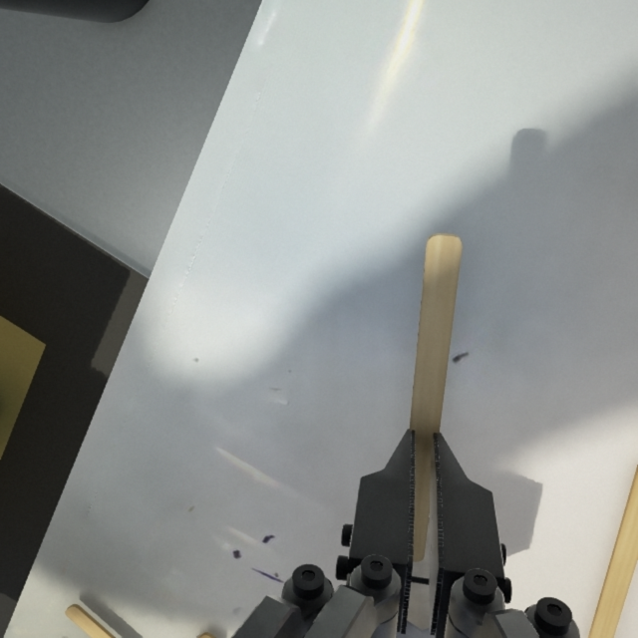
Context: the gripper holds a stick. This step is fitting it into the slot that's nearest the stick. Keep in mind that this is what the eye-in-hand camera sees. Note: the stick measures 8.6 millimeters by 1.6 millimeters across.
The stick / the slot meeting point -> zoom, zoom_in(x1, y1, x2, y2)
zoom_in(340, 470, 470, 600)
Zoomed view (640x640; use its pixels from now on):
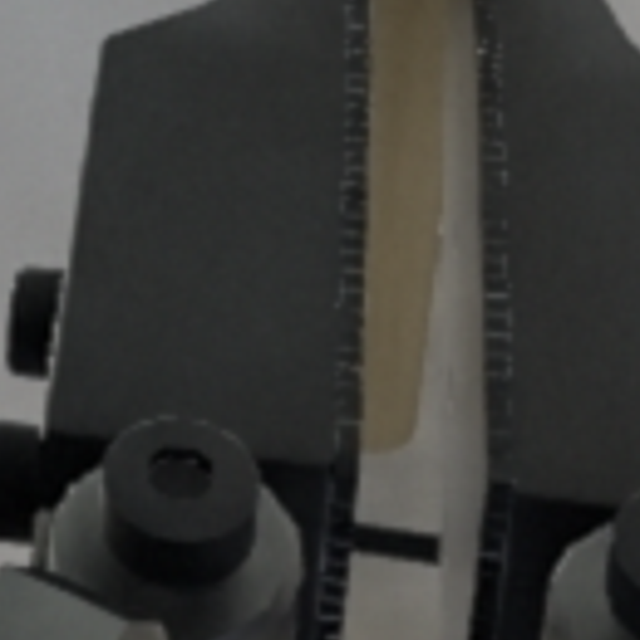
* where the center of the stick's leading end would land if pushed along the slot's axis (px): (336, 526)
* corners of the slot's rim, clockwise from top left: (340, 522), (479, 543), (479, 569), (339, 548)
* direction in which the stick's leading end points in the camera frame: [-0.01, 0.89, 0.46]
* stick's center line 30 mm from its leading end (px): (383, 103)
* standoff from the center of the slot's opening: 7.7 mm
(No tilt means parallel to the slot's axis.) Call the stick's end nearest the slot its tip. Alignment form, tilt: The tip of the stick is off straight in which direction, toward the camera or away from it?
The tip is off straight by 5° away from the camera.
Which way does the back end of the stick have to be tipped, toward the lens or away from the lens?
Away from the lens
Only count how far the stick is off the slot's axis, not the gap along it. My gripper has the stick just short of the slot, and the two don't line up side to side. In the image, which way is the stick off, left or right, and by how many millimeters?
Left, 5.0 mm
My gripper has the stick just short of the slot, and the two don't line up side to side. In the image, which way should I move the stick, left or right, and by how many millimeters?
Right, 5.0 mm
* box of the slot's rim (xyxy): [339, 522, 479, 569]
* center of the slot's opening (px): (409, 545)
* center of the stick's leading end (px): (347, 440)
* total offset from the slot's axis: 5.0 mm
